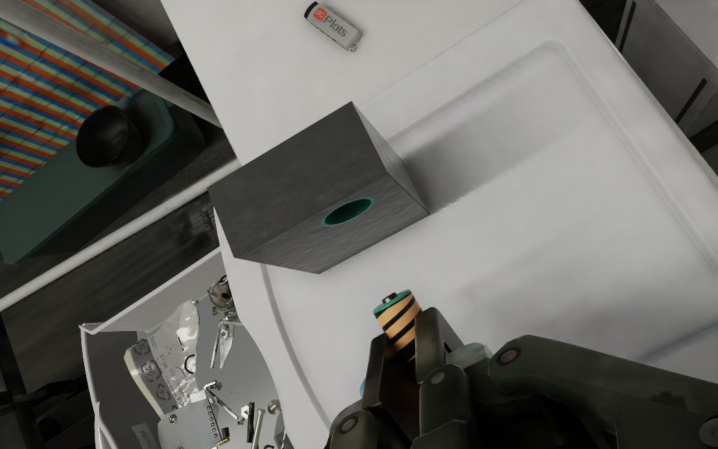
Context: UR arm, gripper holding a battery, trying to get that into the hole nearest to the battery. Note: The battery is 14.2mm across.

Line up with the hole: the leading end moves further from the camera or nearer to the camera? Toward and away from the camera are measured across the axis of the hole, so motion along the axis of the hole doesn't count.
further

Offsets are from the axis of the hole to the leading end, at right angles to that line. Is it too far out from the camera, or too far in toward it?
Too far in toward the camera, 5 mm.

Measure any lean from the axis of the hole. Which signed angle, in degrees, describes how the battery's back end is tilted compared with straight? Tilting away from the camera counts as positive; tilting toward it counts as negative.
+11.7°

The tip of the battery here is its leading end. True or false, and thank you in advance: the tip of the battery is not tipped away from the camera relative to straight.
True

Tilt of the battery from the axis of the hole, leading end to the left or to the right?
left

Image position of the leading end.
(388, 295)

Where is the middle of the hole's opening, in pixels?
(348, 212)

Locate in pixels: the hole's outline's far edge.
(351, 218)

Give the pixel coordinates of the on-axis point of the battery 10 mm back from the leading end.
(404, 323)

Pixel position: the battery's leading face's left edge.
(370, 306)

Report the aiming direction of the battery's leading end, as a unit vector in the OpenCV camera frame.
[-0.51, -0.86, 0.08]

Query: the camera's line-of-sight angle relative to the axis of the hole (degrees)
72.1

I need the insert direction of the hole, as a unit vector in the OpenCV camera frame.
[-0.41, -0.87, 0.28]

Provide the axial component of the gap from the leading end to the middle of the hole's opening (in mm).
33

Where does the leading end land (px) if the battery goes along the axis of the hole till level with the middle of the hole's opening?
(347, 207)
